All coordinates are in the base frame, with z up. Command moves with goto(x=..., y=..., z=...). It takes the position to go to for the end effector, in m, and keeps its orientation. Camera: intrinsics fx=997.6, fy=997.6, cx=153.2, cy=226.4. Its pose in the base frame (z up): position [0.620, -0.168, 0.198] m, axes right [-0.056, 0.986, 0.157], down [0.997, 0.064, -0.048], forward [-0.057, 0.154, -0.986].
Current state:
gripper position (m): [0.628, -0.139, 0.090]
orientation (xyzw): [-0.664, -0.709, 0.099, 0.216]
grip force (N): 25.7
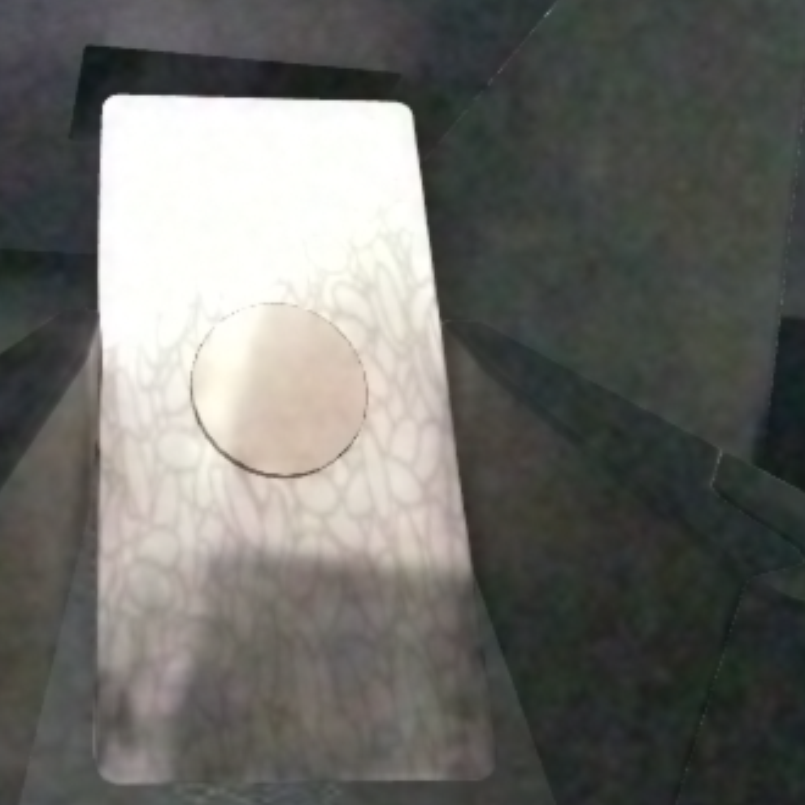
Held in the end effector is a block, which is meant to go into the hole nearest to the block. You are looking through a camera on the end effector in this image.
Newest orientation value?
[-0.664, -0.709, 0.099, 0.216]
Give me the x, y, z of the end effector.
[0.628, -0.139, 0.090]
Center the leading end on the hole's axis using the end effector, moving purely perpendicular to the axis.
goto(x=0.627, y=-0.142, z=0.093)
